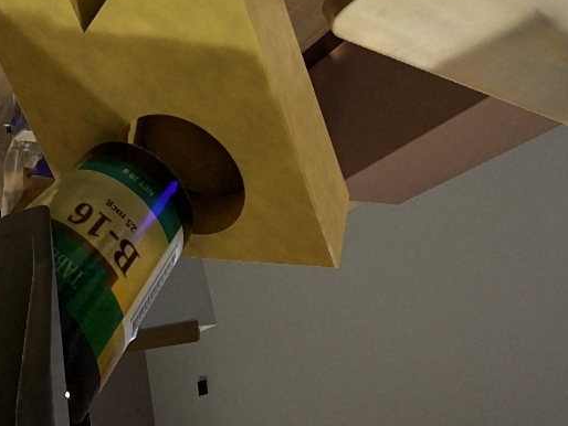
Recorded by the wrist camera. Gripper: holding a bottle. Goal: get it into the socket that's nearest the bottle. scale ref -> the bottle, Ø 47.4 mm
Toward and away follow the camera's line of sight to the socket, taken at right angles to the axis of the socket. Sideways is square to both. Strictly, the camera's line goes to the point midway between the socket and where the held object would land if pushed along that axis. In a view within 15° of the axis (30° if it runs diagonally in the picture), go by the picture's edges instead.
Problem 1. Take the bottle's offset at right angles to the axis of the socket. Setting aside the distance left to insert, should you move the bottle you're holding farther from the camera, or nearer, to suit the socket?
Nearer
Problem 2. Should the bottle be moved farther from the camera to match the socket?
No
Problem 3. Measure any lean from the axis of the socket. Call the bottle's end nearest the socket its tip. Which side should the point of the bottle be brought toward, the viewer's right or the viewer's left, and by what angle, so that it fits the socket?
The viewer's left, 2°
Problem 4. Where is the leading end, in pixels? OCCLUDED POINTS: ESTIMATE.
(137,194)
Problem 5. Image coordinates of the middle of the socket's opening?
(175,176)
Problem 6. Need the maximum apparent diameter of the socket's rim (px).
146
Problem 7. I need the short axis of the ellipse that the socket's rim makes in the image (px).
100
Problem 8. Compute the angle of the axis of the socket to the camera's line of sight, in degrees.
46
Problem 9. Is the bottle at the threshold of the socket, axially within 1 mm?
yes
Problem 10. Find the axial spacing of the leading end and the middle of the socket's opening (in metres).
0.0009
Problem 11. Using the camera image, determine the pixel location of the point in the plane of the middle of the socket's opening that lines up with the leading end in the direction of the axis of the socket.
(138,193)
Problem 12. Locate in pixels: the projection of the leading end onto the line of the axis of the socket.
(174,178)
